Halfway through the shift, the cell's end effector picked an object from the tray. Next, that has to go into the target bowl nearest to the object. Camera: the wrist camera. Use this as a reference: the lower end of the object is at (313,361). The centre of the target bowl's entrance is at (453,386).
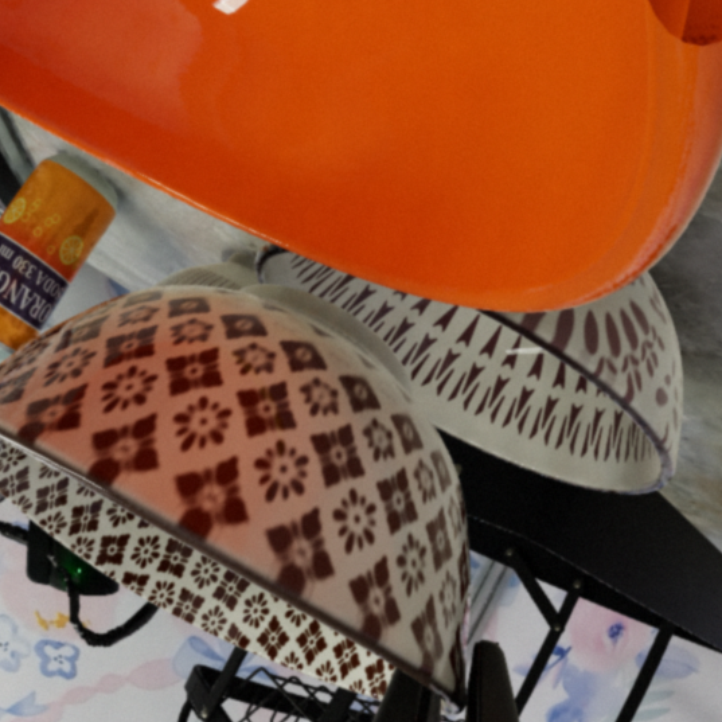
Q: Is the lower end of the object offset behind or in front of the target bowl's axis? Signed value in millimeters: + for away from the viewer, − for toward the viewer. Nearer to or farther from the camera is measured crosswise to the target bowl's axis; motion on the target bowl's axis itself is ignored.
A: -4.6

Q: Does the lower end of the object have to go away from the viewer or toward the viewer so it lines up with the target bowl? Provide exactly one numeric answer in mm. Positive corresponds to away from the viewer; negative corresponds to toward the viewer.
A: 4.6

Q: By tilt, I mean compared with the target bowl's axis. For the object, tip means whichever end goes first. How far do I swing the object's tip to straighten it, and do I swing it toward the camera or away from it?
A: 19°, toward the camera

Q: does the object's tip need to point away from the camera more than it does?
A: no

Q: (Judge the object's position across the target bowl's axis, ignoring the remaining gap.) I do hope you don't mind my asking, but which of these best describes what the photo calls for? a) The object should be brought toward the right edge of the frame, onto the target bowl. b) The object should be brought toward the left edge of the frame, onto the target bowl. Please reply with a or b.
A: a

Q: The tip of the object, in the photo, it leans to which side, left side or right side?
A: left

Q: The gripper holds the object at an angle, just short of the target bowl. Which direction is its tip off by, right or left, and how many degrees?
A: Left, 2 degrees

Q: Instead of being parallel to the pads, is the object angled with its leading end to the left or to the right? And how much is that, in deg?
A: right, 16°

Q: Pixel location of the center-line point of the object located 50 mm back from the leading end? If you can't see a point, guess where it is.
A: (210,546)

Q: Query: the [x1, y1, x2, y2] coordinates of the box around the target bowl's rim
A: [265, 251, 659, 485]

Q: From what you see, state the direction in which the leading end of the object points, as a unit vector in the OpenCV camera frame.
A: [0.35, -0.78, 0.53]

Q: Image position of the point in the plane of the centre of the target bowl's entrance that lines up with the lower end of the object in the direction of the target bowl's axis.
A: (340,317)
